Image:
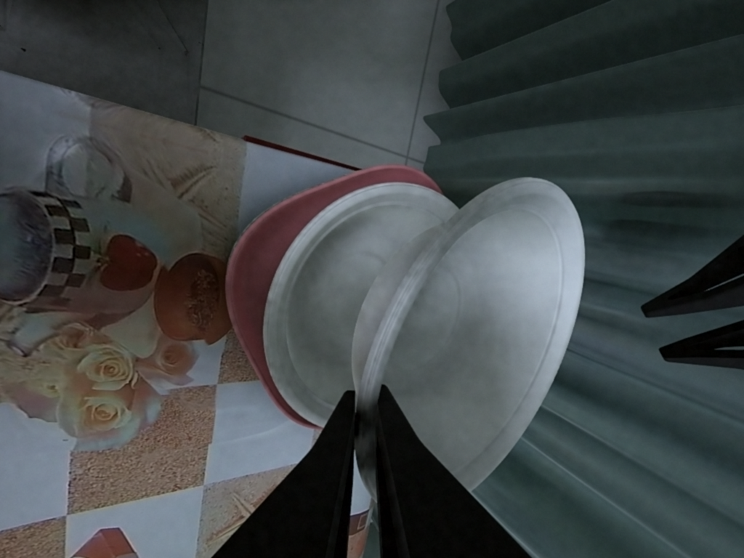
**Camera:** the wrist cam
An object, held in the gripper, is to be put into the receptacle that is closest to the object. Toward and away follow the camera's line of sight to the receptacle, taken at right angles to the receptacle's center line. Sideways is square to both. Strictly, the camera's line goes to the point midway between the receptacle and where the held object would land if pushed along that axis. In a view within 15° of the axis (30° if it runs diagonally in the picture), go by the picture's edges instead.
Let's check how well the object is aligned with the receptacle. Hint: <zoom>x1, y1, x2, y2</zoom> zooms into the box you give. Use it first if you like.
<zoom>90, 80, 540, 530</zoom>
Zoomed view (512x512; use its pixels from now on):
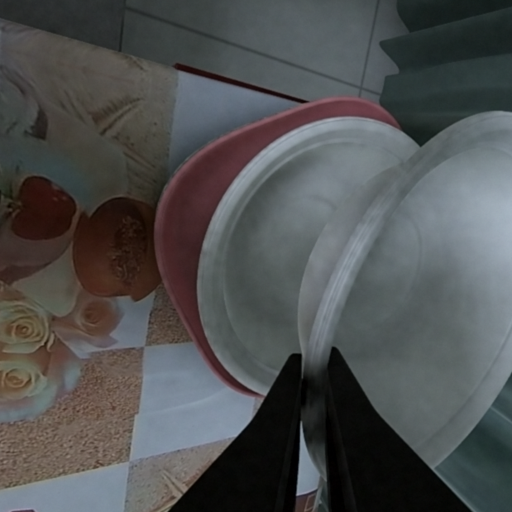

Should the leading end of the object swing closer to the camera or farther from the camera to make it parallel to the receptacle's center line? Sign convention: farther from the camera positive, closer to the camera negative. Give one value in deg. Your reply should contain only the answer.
8.5

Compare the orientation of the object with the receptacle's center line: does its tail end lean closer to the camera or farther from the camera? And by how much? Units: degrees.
8.5 deg farther

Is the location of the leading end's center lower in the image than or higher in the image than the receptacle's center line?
higher

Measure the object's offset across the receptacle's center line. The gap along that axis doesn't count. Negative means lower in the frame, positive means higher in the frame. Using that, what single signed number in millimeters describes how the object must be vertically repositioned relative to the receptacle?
-5.6 mm

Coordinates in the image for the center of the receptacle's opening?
(349, 269)

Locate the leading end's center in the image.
(377, 270)

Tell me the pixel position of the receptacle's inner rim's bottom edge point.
(282, 392)

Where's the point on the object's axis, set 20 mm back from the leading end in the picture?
(414, 289)

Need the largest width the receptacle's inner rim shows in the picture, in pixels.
278

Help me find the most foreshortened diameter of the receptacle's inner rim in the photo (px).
215

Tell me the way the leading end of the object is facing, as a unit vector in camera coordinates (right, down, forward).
[-0.62, -0.29, 0.73]

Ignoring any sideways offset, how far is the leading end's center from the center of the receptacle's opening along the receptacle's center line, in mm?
17.4 mm

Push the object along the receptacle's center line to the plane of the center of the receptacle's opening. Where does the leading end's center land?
(353, 258)

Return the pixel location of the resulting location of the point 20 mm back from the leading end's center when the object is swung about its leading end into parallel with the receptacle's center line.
(409, 287)

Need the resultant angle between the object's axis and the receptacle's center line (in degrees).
8.5
